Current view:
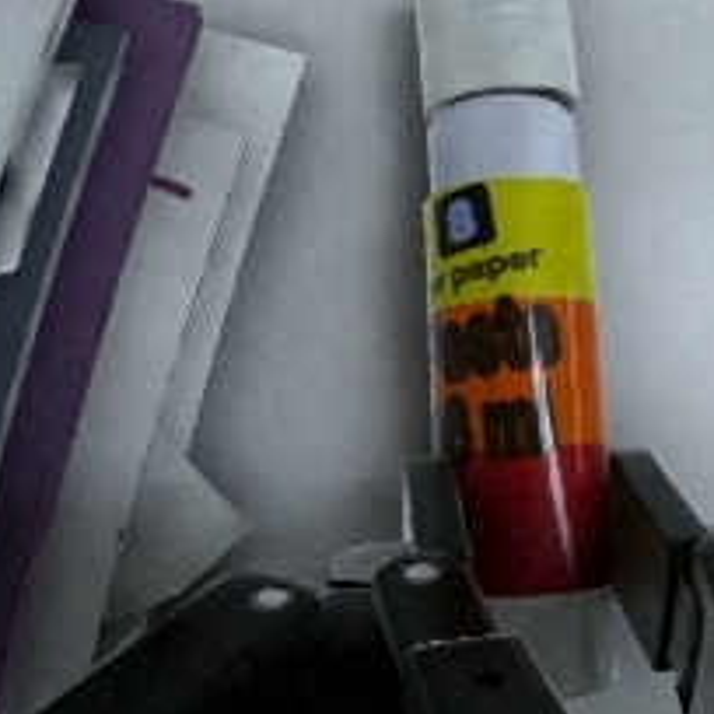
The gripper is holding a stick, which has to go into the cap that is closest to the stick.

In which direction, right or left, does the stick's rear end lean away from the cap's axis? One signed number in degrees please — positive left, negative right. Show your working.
Leading end at (500, 117)
50 mm back along its center line: (517, 391)
If it were straight, that would be at (524, 391)
The difference has a component of 7.0 px left
At about 5.83 px/mm, that's 7.0 / 5.83 = 1.2 mm
Its rear end leans asin(1.2 / 50) = 1° that way, so its leading end points right
Answer: 1
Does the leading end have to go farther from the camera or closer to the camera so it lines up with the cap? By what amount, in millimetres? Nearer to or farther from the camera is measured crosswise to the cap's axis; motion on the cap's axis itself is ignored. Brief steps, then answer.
Leading end at (500, 117), cap at (502, 112)
Gap along the axis ≈ 1.3 mm
Pushed straight in, it lands at (499, 110)
Its miss has a component of 2.5 px closer to the camera
Scale that way ≈ 1.62 px/mm
Offset = 2.5 / 1.62 = 1.5 mm
Answer: 1.5 mm farther
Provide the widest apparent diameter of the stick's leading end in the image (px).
132
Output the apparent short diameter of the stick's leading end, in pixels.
46
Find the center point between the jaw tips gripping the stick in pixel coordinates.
(522, 506)
